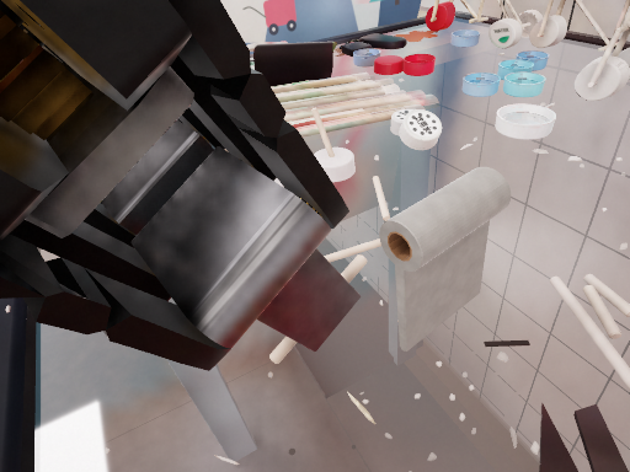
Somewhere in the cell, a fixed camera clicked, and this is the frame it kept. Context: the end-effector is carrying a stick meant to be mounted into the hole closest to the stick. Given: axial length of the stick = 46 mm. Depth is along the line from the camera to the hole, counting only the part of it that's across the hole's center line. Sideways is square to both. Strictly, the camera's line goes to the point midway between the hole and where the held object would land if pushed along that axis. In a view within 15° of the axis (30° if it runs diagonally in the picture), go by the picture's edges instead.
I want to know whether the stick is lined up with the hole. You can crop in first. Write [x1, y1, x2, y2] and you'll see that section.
[300, 180, 430, 310]
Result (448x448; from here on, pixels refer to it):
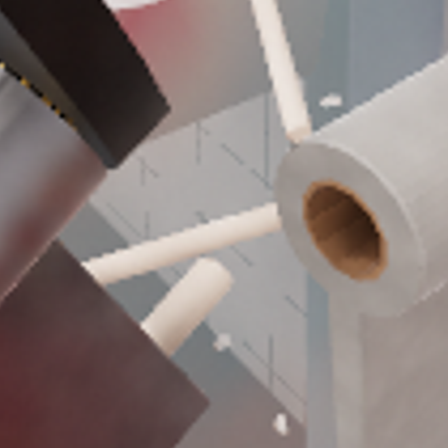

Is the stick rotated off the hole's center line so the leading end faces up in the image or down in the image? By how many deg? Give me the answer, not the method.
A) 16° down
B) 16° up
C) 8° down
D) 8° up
B

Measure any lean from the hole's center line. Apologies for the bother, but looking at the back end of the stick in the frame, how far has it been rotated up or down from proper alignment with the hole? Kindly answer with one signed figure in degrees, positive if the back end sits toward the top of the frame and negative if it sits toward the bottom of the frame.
-16°

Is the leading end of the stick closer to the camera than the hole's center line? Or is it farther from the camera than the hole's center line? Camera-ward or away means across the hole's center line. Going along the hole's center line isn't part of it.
farther

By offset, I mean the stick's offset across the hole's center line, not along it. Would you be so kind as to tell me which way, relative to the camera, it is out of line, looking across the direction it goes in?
Away from the camera

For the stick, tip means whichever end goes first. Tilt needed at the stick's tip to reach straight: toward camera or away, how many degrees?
Away, 21°

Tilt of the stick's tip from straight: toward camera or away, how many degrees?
Toward, 21°

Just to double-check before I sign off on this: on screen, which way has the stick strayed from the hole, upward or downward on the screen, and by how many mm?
Upward, 3 mm

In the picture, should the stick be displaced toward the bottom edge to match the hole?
Yes

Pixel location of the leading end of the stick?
(220, 268)

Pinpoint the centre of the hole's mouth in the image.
(344, 230)

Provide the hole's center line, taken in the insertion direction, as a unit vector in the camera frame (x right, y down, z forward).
[0.79, -0.44, 0.44]

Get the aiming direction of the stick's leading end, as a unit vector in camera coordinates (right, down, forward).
[0.67, -0.74, 0.11]

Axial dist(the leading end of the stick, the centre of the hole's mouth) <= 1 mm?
no

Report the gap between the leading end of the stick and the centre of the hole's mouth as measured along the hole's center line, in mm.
11 mm

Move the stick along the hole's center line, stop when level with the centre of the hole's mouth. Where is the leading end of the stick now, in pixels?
(299, 219)

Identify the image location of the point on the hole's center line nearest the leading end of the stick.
(262, 282)

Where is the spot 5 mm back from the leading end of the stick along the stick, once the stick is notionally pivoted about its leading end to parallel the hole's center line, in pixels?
(182, 291)
